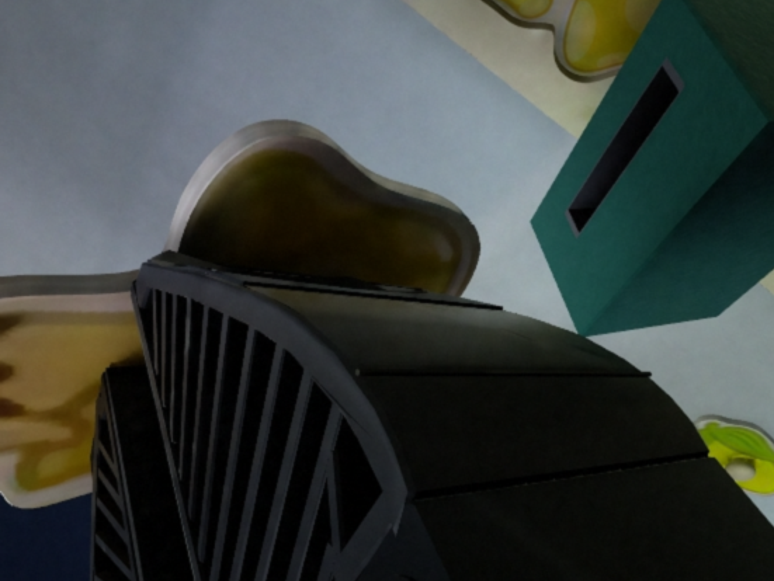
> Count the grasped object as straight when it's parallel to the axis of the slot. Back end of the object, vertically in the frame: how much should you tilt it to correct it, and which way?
15°, up
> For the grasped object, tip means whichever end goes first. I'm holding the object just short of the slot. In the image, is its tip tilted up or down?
Up
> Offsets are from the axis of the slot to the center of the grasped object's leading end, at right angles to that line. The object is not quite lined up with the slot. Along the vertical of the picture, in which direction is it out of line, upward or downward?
Downward
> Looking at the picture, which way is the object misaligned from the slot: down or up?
Down
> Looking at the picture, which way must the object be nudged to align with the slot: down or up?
Up
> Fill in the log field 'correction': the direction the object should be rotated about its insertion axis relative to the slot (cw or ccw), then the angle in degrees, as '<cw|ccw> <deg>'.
cw 12
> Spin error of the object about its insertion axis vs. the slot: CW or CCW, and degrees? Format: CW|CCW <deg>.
CCW 12
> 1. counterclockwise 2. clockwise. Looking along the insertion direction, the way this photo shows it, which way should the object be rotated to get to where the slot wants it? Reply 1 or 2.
2
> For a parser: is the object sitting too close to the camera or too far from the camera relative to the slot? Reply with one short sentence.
It is too close to the camera.
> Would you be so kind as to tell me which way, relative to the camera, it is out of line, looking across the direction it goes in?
Toward the camera
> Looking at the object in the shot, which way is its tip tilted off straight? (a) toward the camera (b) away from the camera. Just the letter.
b
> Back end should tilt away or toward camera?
away
